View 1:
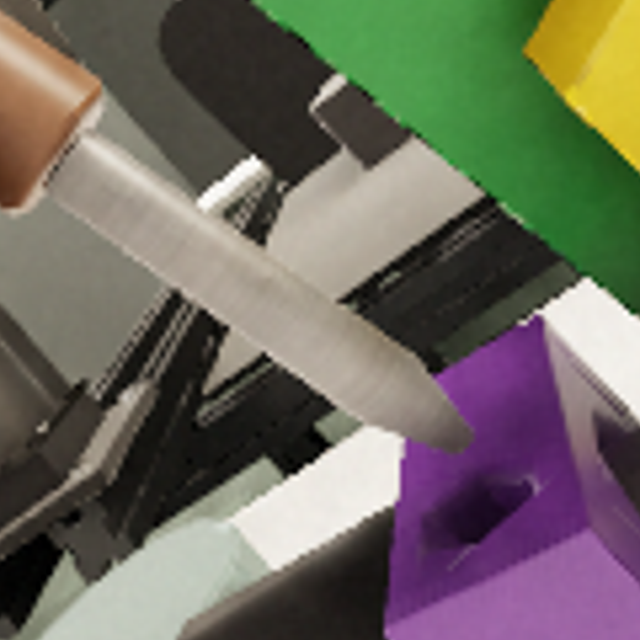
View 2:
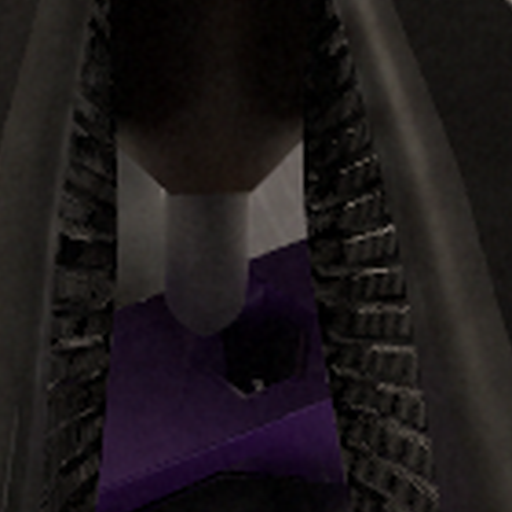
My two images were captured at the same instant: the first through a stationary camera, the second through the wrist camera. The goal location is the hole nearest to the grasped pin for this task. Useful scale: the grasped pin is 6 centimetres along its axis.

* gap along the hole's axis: 2.4 mm
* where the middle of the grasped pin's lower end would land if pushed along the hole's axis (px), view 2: [209, 341]
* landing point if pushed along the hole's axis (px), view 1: [491, 472]
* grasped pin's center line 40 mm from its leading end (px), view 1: [1, 113]
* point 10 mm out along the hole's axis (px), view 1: [370, 383]
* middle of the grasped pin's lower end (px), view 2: [205, 323]
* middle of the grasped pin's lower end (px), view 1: [466, 444]
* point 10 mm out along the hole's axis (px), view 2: [236, 262]
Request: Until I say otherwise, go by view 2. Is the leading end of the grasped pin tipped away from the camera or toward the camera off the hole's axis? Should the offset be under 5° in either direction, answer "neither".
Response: away
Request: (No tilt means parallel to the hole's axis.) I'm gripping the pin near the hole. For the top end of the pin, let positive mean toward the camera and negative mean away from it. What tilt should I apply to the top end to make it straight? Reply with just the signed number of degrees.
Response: -13
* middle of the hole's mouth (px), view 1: [476, 503]
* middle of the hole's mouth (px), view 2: [252, 340]
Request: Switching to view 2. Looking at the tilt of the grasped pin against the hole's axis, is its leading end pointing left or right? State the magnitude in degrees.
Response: left, 6°
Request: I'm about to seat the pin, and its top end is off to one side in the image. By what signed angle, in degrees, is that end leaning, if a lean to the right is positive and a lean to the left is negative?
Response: 6°
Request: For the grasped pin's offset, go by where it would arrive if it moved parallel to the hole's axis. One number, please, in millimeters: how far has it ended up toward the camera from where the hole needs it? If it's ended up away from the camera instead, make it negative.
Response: -0.8 mm
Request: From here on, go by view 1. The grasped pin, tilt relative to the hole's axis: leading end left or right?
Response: right
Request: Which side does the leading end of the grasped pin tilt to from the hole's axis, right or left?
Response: right
